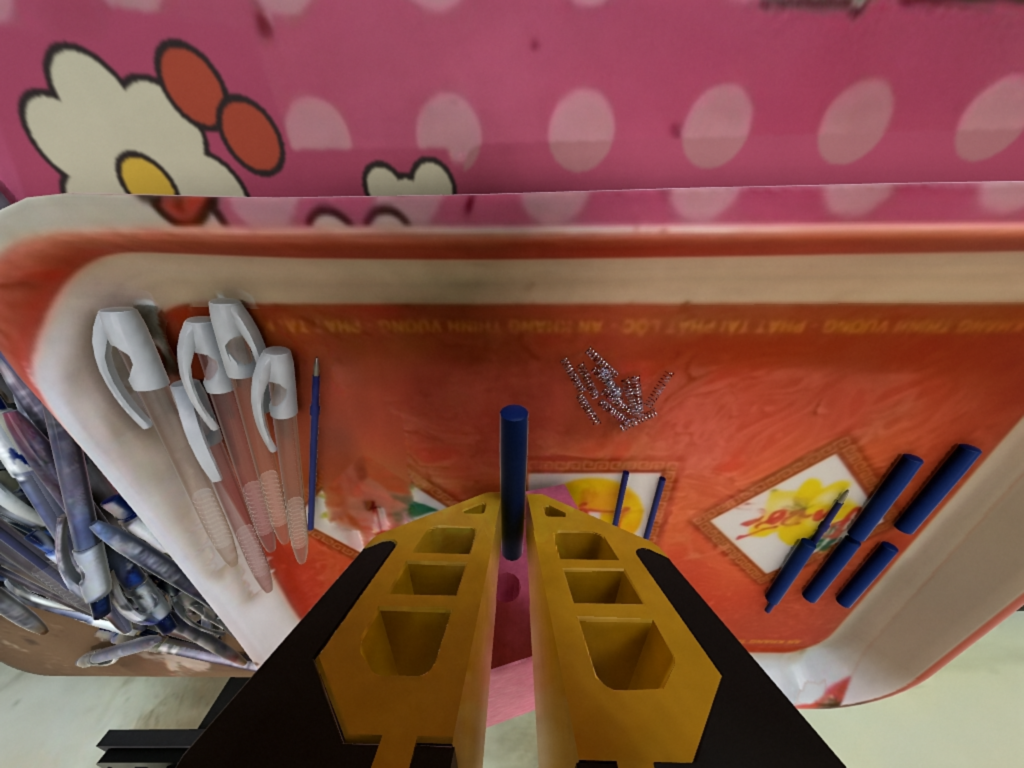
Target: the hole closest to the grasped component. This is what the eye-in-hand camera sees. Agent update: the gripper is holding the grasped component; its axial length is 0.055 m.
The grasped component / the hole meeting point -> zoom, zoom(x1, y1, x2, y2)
zoom(400, 470, 610, 680)
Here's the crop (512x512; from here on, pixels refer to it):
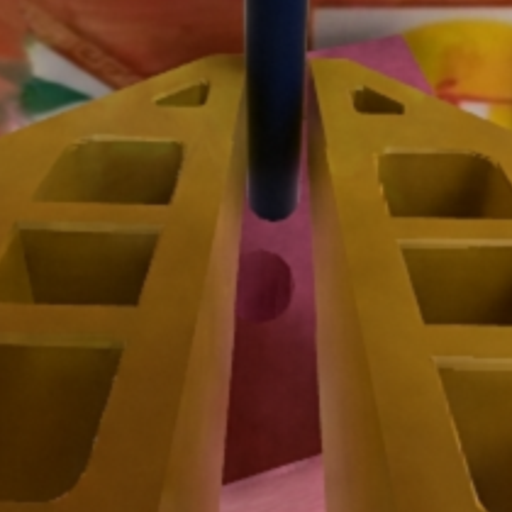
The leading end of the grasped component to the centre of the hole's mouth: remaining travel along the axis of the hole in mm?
24.2 mm
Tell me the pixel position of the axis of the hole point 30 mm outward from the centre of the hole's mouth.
(259, 148)
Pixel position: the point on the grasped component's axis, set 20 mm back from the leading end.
(274, 98)
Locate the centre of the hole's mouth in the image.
(259, 284)
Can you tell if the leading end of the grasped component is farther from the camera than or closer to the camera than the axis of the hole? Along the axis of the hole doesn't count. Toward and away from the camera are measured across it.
Closer
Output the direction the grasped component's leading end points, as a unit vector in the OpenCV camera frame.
[-0.01, 0.86, 0.51]
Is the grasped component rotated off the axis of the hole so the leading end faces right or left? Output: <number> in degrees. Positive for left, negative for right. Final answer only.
0
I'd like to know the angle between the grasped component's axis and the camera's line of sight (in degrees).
31
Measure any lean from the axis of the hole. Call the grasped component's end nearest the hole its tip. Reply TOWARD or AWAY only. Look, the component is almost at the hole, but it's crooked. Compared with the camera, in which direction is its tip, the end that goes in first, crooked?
AWAY
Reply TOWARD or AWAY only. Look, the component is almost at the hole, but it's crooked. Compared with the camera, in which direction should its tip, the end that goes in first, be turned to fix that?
TOWARD
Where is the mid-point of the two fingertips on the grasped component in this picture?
(275, 87)
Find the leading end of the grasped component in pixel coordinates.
(273, 197)
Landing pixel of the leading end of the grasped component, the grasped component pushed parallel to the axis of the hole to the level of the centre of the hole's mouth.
(271, 305)
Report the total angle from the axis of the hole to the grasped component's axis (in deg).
4
